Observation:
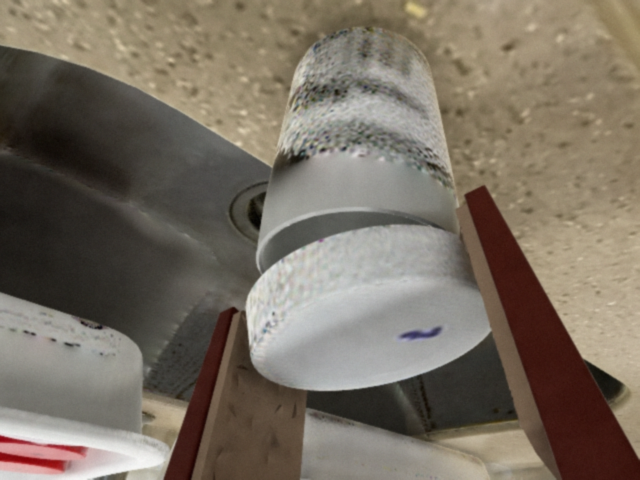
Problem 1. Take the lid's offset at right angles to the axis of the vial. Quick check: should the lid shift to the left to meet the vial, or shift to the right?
It should shift to the left.
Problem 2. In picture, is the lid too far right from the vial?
Yes
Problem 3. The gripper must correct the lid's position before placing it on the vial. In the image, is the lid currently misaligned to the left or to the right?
To the right
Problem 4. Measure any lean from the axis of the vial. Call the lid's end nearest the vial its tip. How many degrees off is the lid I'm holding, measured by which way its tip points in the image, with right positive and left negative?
-12°
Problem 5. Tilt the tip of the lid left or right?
Right
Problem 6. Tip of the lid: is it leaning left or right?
Left.
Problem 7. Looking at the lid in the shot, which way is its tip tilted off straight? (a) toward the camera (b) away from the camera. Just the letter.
b
